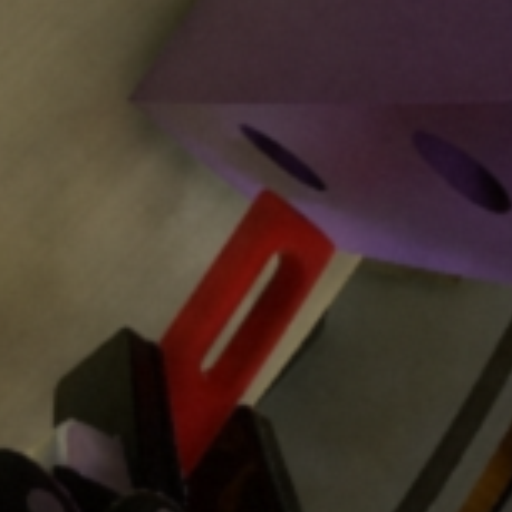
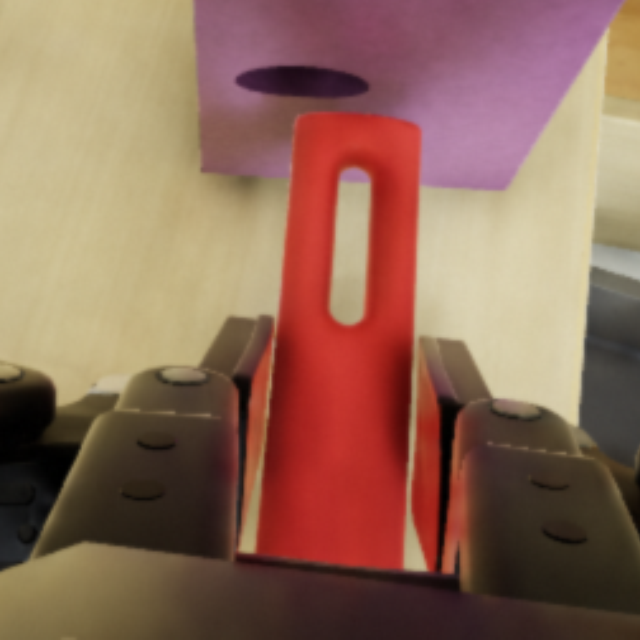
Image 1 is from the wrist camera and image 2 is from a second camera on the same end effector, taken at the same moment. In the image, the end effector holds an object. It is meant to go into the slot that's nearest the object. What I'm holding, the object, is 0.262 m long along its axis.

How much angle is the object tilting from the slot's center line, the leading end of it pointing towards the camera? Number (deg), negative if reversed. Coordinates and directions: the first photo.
0.0
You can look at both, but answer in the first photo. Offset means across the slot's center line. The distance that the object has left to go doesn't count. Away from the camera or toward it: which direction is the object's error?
Away from the camera.
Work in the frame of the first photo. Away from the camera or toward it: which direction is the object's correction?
Toward the camera.
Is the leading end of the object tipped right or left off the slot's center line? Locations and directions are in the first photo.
Right
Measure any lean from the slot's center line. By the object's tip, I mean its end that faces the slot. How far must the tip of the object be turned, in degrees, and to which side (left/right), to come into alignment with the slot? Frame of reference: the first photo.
4.2 degrees, left
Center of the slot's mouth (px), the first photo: (285, 160)
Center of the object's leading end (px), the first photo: (305, 216)
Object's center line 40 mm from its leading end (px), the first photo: (188, 389)
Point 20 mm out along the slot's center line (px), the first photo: (233, 250)
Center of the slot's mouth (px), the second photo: (302, 81)
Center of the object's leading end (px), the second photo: (360, 117)
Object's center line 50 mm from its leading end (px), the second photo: (335, 419)
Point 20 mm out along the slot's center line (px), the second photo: (298, 187)
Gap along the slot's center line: 7 mm
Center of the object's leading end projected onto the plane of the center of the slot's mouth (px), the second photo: (360, 83)
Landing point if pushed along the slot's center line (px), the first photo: (320, 187)
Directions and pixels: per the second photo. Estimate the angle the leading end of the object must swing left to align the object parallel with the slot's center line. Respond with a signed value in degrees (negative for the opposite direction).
+3.6
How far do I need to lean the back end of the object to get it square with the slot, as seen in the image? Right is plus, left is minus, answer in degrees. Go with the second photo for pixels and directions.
3.6°
